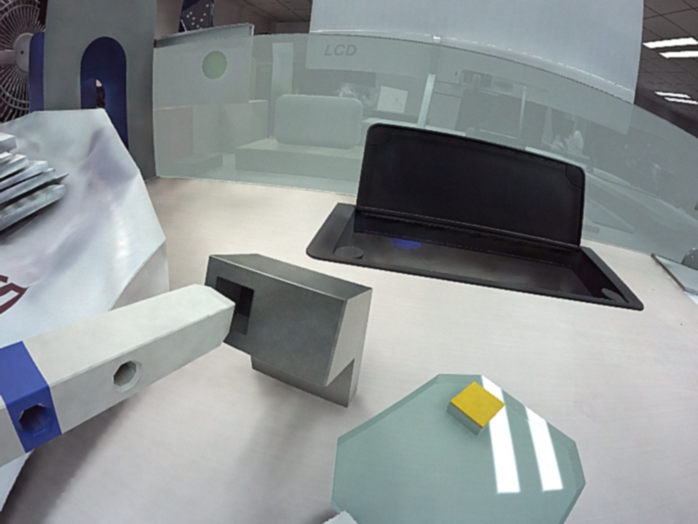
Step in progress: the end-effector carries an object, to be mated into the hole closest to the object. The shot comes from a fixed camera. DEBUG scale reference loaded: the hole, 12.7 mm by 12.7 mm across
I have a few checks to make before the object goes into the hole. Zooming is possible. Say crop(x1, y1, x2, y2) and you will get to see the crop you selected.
crop(80, 230, 280, 430)
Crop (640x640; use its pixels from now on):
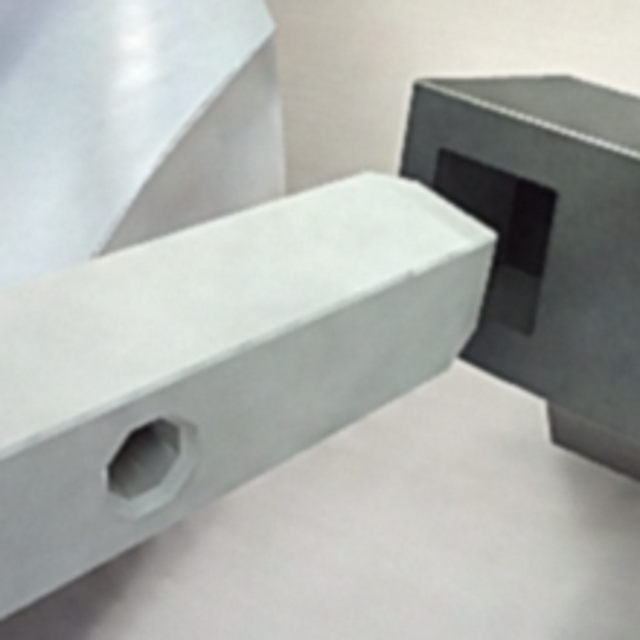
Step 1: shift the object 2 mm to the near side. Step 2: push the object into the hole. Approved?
No. Swing the object's back end 7 degrees toward the top of the picture and 4 degrees to the near side, pivoting on its leading end. Turn it 11 degrees counterclockwise, as seen from its back end. Then make that move, and slide it straight in.
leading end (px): (446, 254)
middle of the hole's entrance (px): (483, 241)
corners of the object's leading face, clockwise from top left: (413, 172), (505, 232), (479, 335), (393, 274)
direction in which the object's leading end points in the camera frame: [0.34, -0.16, 0.93]
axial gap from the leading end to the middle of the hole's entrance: 3 mm
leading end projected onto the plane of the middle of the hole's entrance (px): (468, 249)
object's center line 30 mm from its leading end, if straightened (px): (143, 325)
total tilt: 8 degrees
